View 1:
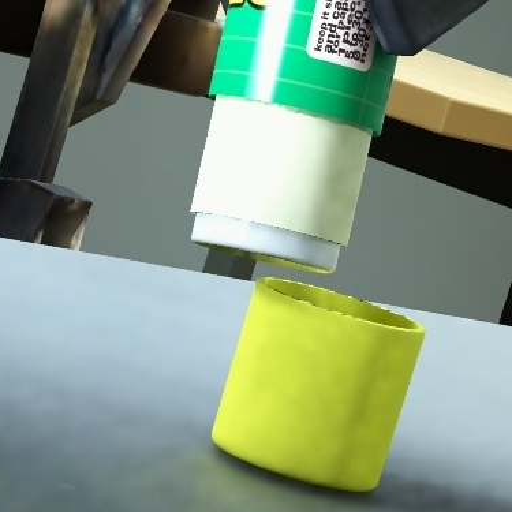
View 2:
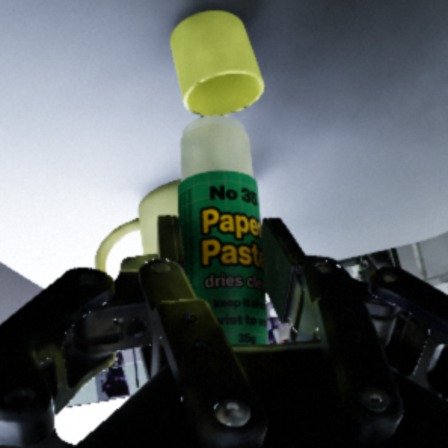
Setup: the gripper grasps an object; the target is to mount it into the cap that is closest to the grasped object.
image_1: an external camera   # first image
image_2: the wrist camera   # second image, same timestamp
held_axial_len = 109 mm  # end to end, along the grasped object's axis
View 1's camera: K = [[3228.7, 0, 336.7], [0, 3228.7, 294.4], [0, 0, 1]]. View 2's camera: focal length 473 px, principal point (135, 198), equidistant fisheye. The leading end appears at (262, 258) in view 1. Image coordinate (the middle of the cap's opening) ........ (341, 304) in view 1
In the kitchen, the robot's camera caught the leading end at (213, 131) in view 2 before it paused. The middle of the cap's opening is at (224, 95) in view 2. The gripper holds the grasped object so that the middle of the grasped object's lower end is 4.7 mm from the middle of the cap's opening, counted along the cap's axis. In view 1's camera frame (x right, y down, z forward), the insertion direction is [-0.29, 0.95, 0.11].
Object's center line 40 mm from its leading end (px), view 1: (314, 27)
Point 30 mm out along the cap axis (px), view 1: (392, 137)
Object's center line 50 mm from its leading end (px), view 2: (221, 254)
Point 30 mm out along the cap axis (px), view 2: (243, 169)
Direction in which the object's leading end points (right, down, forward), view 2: [0.02, -0.92, 0.40]
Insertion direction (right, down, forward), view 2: [-0.14, -0.93, 0.35]
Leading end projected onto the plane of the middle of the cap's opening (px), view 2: (211, 121)
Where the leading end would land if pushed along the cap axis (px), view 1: (253, 285)
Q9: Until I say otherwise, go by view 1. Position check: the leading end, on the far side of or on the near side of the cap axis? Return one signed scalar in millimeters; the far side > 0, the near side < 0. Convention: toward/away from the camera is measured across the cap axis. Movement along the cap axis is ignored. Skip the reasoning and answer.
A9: -11.3
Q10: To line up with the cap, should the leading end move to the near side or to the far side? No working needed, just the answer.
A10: Far side
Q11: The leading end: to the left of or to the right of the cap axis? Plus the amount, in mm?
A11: Left, 15.2 mm
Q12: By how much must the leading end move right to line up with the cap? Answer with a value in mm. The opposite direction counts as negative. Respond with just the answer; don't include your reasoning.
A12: 15.2
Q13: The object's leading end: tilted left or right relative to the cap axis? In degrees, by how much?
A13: Right, 4 degrees
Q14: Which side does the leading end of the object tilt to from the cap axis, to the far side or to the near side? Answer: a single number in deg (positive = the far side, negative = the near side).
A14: -9
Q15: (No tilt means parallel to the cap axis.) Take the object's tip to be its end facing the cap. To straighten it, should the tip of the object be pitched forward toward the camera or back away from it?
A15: The tip should be pitched back away from the camera.
